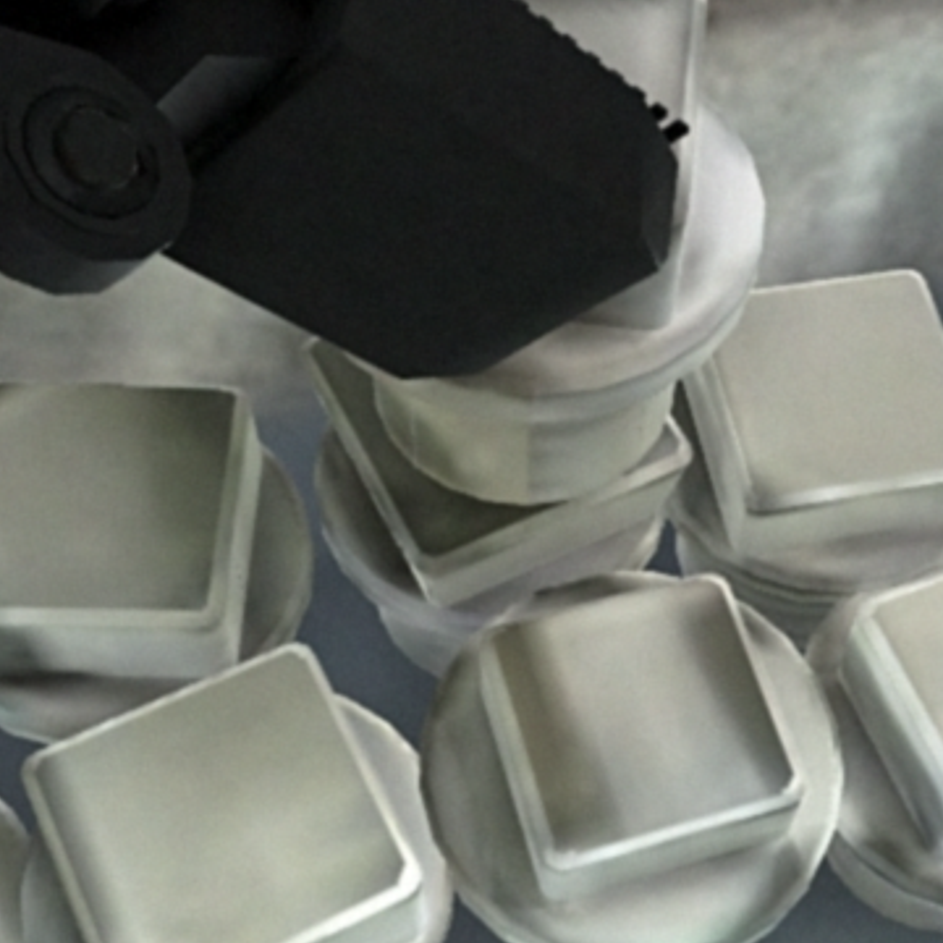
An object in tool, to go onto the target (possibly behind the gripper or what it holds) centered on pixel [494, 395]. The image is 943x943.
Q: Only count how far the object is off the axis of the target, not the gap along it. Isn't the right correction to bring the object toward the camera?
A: No
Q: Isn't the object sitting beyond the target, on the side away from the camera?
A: No
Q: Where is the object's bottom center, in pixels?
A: (524, 384)
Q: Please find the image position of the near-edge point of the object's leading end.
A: (524, 513)
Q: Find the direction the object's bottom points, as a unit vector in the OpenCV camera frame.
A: [-0.10, 0.53, 0.84]
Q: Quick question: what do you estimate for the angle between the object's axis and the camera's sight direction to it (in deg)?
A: 35 degrees
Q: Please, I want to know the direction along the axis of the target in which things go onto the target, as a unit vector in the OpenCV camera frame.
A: [-0.10, 0.53, 0.84]
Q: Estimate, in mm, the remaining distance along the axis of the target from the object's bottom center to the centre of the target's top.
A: 5.0 mm
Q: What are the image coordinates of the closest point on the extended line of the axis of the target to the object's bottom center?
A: (494, 353)
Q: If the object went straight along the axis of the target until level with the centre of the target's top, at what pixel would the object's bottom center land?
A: (523, 426)
